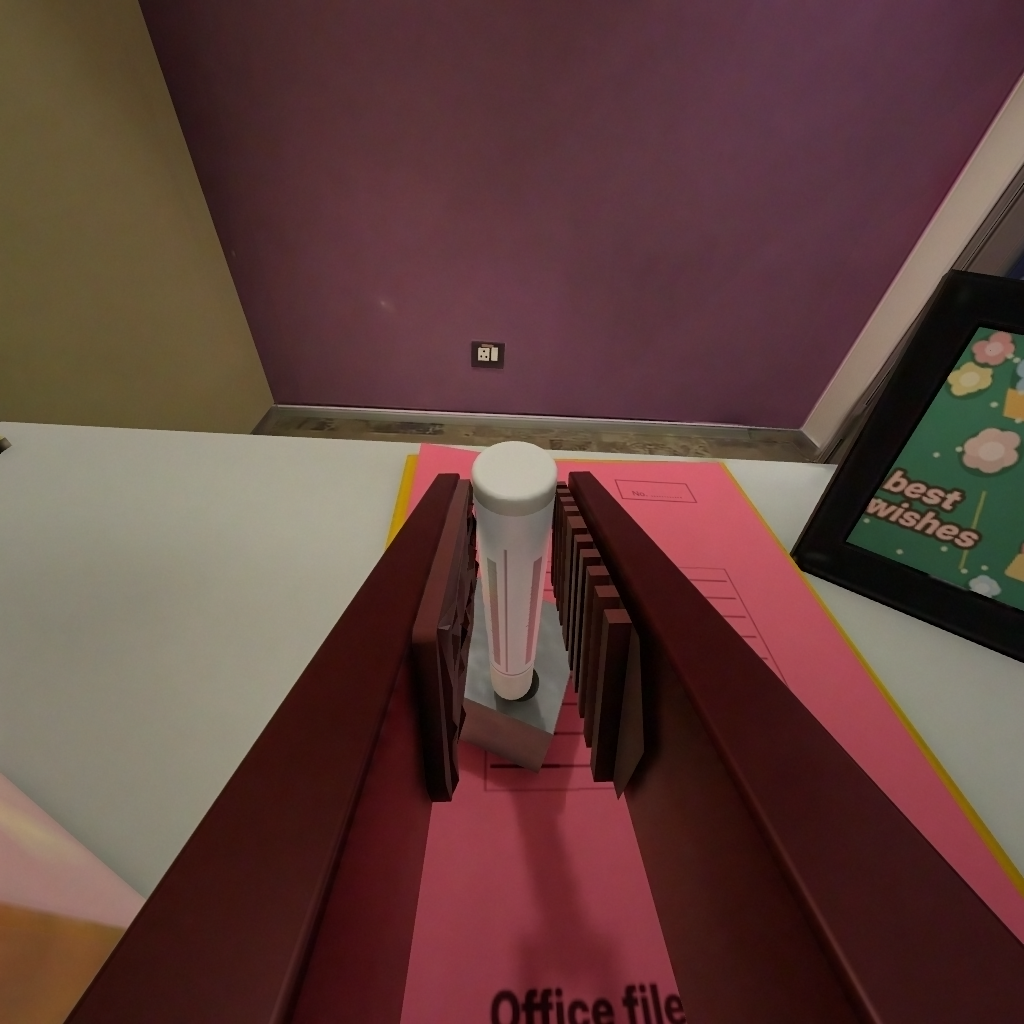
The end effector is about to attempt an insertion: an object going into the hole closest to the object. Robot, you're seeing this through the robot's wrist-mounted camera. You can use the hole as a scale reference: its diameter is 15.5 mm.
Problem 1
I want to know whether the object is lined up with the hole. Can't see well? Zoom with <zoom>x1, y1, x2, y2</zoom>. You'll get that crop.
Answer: <zoom>400, 530, 600, 730</zoom>
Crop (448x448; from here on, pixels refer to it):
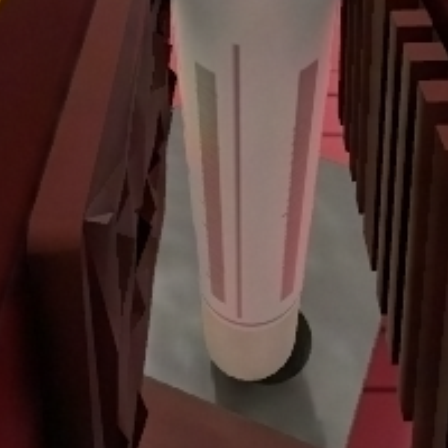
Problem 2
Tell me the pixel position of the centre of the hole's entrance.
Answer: (265, 337)
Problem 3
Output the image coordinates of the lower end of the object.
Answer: (249, 334)
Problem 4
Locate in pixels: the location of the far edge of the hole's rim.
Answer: (273, 294)
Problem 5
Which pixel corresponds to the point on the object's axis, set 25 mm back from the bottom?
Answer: (250, 275)
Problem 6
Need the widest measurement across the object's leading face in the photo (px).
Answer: 93 px
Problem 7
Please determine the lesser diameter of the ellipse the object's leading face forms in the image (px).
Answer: 90 px
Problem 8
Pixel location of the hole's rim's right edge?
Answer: (311, 347)
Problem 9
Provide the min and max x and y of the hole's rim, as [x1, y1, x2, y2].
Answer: [219, 294, 312, 384]
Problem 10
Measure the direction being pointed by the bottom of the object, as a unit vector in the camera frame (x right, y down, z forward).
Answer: [-0.01, 0.64, 0.77]
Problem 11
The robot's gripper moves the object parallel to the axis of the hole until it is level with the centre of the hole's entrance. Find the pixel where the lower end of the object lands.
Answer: (247, 347)
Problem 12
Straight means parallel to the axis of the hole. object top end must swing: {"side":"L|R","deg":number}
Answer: {"side":"R","deg":2.8}
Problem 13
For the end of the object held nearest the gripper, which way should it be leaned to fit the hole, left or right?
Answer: right
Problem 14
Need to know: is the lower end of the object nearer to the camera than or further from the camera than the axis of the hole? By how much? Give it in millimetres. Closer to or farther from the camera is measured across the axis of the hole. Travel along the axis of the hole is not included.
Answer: nearer, 2.2 mm
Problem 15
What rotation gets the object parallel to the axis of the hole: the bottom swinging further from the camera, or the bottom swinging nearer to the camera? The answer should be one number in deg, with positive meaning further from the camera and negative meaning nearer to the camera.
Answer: -8.3
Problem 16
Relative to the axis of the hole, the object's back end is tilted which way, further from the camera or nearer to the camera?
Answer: nearer
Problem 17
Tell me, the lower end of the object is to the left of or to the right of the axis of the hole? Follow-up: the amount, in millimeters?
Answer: left, 2.6 mm
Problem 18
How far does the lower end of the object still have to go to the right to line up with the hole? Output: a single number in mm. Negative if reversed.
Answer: 2.6
